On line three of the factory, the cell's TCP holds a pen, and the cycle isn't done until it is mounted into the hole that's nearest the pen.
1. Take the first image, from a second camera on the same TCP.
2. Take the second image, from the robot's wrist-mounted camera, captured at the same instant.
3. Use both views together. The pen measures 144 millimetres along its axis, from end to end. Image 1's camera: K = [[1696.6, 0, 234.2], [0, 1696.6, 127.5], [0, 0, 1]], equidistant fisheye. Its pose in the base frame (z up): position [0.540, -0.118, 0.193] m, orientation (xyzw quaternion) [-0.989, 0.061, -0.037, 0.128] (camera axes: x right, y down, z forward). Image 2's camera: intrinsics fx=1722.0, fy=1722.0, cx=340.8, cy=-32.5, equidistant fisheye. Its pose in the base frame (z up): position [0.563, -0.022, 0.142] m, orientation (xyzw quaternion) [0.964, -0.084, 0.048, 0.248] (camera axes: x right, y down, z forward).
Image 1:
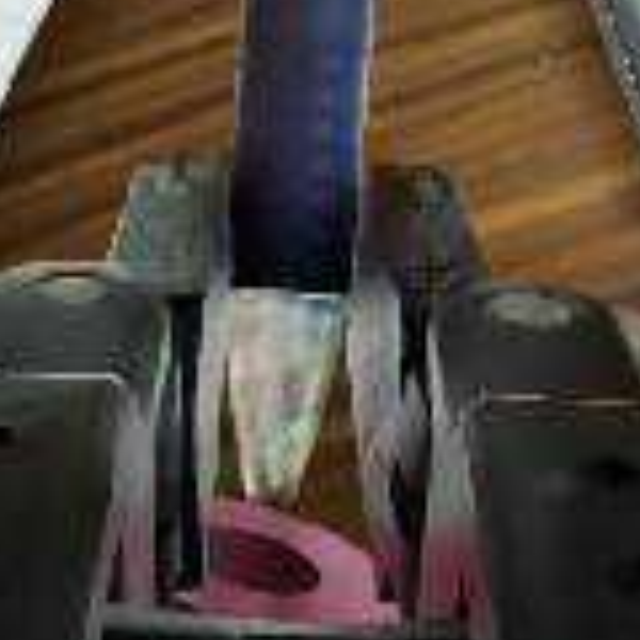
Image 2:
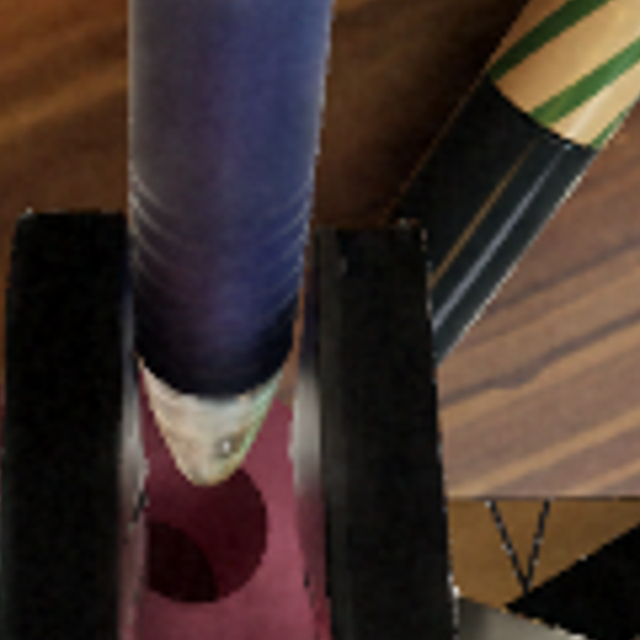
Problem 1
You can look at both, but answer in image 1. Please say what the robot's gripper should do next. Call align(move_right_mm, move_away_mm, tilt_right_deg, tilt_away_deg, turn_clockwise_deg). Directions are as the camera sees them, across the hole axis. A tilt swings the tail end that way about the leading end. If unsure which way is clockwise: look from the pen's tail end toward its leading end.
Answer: align(0.0, -3.4, 13, -5, 0)
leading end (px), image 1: (269, 504)
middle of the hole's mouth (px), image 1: (251, 559)
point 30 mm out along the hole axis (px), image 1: (358, 223)
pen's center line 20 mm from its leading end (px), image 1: (287, 272)
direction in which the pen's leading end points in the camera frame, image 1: [-0.07, 1.00, 0.02]
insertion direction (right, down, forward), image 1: [-0.28, 0.95, 0.13]
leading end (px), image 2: (208, 465)
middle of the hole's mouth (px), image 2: (191, 523)
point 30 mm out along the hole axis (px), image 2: (302, 357)
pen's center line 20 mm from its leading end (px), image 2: (214, 319)
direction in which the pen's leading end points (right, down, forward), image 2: [-0.08, 0.71, 0.70]
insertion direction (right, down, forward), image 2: [-0.30, 0.61, 0.73]
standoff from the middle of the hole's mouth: 4.0 mm
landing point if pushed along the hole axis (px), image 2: (196, 483)
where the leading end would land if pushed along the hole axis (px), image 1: (256, 546)
